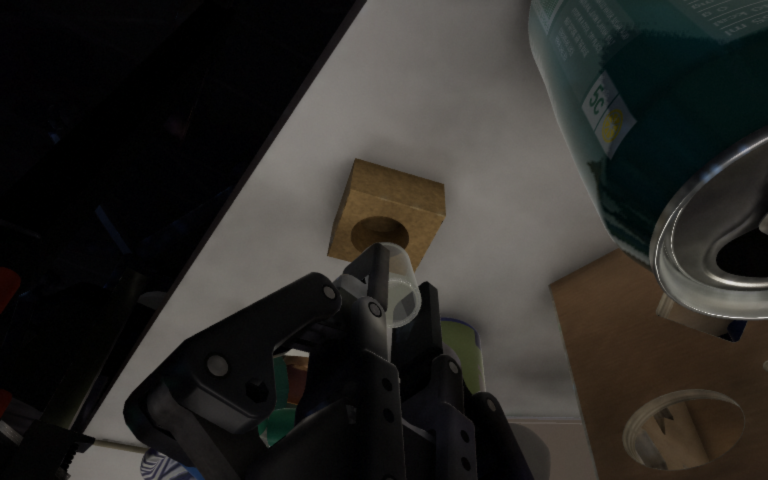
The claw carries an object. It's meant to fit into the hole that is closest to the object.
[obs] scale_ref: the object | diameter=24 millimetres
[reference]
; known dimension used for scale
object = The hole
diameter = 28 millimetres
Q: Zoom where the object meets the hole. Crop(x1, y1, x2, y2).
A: crop(270, 170, 480, 380)
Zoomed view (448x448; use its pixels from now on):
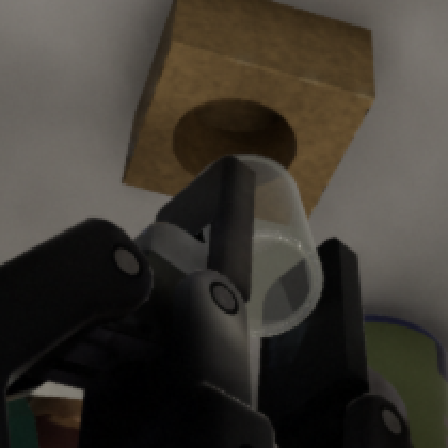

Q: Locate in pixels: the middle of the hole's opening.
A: (234, 145)

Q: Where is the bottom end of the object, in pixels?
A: (242, 205)

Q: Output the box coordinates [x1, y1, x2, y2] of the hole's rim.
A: [171, 98, 296, 188]

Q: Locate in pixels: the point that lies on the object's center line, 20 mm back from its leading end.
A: (254, 253)

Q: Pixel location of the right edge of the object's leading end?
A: (299, 206)

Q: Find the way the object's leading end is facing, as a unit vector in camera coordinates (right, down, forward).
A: [-0.11, -0.41, 0.91]

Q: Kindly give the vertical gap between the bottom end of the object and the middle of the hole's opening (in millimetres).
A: 20.0

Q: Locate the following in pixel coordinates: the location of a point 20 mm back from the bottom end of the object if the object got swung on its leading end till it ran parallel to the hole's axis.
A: (237, 281)

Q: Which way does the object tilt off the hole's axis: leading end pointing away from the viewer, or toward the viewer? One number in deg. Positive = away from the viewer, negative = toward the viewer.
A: 20.8

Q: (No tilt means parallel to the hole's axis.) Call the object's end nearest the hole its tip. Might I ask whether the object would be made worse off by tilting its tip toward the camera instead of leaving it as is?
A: No

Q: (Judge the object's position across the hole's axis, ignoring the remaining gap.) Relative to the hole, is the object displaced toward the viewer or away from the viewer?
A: Toward the viewer

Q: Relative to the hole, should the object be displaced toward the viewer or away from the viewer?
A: Away from the viewer

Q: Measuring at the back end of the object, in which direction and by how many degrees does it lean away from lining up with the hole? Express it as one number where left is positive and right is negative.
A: -8.0°

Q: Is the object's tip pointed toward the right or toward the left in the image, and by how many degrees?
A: Toward the left, 8.0°
